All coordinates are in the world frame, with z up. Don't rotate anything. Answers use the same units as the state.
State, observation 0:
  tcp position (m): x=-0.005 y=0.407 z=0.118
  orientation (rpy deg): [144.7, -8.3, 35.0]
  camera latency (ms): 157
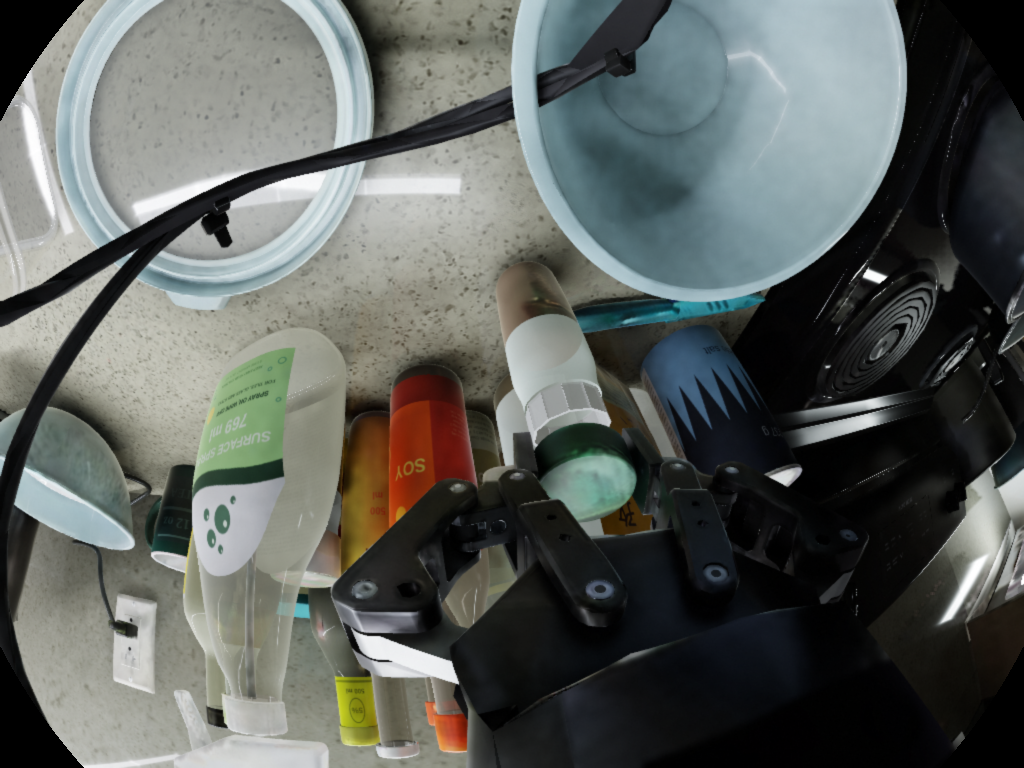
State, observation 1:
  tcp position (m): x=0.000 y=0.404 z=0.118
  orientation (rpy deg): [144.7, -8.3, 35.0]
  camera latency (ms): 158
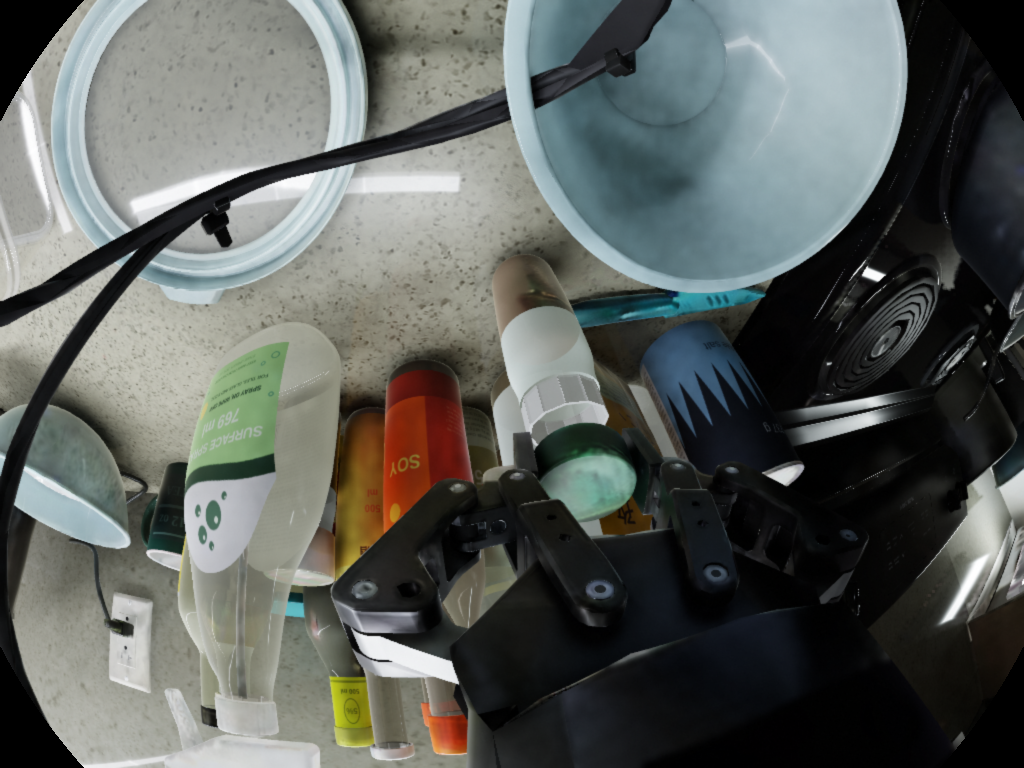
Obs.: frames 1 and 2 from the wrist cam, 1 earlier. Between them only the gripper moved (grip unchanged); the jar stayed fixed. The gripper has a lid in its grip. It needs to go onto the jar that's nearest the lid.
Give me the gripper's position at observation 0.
x=-0.005 y=0.407 z=0.118

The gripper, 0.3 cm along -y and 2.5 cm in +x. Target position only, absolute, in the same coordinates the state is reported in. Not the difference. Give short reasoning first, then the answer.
Now at x=0.000 y=0.404 z=0.118
Move by x=0.025 y=-0.003 z=0.000
x: 0.000 + 0.025 = 0.025
y: 0.404 - 0.003 = 0.401
z: 0.118 + 0.000 = 0.118
So: x=0.025 y=0.401 z=0.118

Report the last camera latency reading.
158 ms

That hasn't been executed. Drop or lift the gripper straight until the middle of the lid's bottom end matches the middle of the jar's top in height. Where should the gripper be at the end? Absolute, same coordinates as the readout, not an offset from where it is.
x=0.000 y=0.404 z=0.103
